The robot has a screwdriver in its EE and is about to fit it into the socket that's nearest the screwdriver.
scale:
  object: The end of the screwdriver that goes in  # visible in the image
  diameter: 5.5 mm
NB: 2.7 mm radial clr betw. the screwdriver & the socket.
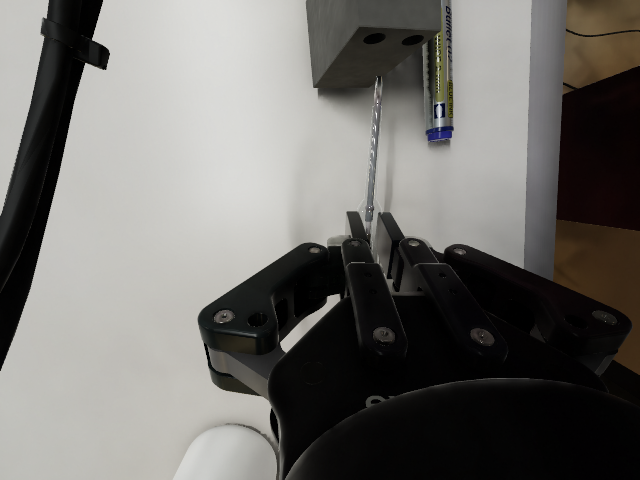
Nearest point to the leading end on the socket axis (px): [376, 75]
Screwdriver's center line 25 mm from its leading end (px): [375, 129]
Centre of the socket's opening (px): [374, 38]
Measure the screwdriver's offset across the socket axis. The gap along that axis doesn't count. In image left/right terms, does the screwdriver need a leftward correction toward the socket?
Yes
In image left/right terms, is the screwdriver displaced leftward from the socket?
No
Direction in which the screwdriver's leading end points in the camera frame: [0.03, -0.96, -0.27]
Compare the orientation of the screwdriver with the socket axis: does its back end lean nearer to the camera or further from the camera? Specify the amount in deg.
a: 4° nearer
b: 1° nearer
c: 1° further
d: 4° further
d
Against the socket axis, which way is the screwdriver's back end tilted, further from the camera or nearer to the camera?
Further
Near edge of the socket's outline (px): [374, 33]
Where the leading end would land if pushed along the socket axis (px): [377, 40]
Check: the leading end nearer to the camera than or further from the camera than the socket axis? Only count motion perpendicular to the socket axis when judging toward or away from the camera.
Further
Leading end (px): [379, 76]
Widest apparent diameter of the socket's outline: 23 px
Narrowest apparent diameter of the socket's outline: 10 px
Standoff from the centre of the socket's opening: 16.2 mm
